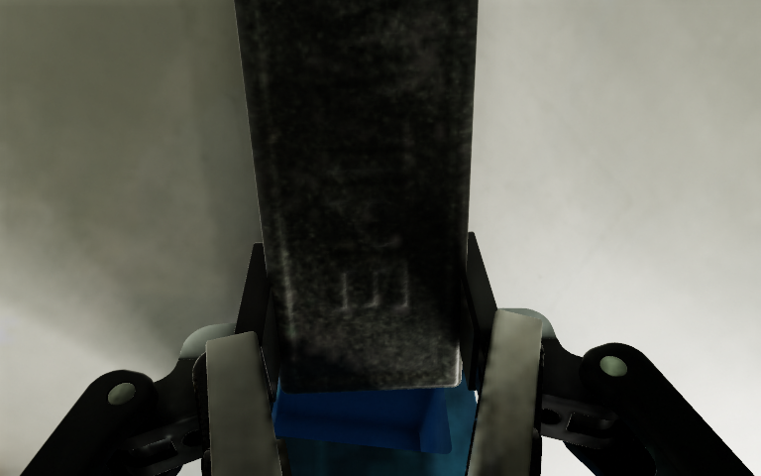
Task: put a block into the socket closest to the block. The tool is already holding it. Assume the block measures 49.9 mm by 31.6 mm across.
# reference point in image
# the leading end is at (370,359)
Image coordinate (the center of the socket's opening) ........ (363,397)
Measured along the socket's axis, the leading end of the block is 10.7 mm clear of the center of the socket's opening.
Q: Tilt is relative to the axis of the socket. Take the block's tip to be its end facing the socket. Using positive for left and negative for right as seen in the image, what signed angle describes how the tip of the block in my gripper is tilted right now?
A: -13°
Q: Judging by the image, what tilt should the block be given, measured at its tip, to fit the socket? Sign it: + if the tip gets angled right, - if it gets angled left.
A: -13°
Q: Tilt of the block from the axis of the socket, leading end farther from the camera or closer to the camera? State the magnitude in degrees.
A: Closer, 7°
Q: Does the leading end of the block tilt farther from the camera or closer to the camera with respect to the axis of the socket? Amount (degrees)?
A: Closer, 7°
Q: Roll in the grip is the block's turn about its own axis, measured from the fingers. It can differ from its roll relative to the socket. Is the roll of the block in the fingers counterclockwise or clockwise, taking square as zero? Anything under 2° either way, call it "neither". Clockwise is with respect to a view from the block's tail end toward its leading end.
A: neither
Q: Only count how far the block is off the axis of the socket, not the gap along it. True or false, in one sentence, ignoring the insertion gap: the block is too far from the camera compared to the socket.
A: True, it is too far from the camera.
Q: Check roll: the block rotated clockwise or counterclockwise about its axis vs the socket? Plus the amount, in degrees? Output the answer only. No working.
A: Counterclockwise, 1°
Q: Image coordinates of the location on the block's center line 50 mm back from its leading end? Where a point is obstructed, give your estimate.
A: (364,202)
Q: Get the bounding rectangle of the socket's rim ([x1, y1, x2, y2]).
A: [267, 346, 453, 455]
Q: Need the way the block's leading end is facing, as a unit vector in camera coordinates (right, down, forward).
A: [0.02, 0.92, 0.40]
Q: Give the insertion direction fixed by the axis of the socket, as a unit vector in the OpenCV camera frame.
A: [-0.18, 0.83, 0.53]
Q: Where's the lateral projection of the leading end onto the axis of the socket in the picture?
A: (369,372)
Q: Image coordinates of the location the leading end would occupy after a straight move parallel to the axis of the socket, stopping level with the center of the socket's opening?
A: (364,384)
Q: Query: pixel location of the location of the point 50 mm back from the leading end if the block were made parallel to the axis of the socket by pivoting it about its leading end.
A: (405,218)
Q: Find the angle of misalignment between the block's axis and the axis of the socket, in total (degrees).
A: 15°
